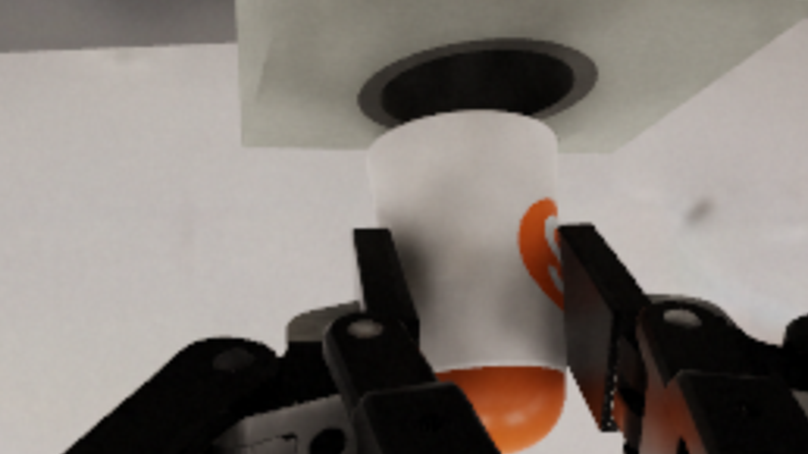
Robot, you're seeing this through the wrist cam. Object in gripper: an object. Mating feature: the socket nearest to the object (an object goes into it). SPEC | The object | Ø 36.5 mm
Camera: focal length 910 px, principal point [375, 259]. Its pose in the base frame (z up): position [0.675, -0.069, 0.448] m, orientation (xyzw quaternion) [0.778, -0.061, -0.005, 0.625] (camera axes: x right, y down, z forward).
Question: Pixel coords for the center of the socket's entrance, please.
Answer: [476, 93]

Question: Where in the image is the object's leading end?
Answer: [460, 154]

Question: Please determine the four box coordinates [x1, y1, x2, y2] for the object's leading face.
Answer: [366, 110, 556, 190]

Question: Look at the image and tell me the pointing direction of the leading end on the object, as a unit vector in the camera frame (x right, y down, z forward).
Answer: [-0.05, -0.95, 0.31]

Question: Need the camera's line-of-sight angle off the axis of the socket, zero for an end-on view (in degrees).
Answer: 68 deg

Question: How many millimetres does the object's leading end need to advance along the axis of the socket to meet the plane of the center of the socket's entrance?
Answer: 11 mm

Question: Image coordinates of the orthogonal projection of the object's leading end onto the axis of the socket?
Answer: [481, 149]

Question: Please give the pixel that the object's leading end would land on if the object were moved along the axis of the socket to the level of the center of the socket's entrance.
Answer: [455, 98]

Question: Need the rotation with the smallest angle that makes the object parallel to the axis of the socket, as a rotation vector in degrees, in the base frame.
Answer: [5, 0, 0]

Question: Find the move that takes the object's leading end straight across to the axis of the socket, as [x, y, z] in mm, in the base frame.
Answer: [4.1, 1.7, 0.0]

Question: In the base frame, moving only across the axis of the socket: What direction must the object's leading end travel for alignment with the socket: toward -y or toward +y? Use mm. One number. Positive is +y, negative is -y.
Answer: +2

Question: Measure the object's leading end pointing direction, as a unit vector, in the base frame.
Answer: [0.01, -0.09, -1.00]

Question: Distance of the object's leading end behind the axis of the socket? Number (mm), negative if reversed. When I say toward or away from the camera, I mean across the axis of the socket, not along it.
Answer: +2

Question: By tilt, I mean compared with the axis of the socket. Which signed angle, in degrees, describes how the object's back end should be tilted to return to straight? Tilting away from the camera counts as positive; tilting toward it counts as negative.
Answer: +5°

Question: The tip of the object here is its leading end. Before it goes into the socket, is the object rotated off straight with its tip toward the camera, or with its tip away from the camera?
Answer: It's rotated with its tip away from the camera.
